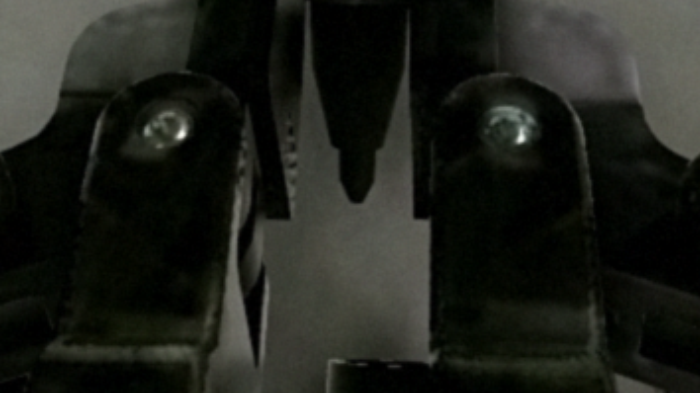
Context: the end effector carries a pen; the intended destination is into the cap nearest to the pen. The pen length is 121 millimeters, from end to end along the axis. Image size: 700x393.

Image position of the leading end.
(356, 203)
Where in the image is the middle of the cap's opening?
(401, 364)
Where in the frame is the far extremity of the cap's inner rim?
(400, 361)
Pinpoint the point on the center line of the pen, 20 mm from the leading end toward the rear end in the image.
(359, 26)
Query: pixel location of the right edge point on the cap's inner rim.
(466, 367)
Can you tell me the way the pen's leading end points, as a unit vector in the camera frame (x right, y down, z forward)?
[-0.01, 0.99, 0.11]
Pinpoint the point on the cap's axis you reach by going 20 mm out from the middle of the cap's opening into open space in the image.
(404, 174)
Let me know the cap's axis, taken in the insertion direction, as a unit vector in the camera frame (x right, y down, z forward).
[-0.04, 0.96, -0.28]
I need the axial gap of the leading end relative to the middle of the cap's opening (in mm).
16.6 mm
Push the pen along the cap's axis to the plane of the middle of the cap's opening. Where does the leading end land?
(352, 361)
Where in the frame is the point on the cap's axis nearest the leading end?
(404, 205)
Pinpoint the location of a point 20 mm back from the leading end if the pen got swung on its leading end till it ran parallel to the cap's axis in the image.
(361, 26)
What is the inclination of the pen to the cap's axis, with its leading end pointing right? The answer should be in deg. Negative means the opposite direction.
0
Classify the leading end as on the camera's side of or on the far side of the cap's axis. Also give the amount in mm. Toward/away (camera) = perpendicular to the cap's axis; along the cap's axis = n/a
Hard to tell from this view: probably between 9.0 mm to the camera's side and 12.0 mm to the far side. A closer look or another angle would help.
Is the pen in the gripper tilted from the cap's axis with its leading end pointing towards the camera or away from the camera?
Away
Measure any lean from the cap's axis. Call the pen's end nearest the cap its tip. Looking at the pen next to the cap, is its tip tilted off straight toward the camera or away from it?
Its tip is tilted off away from the camera.
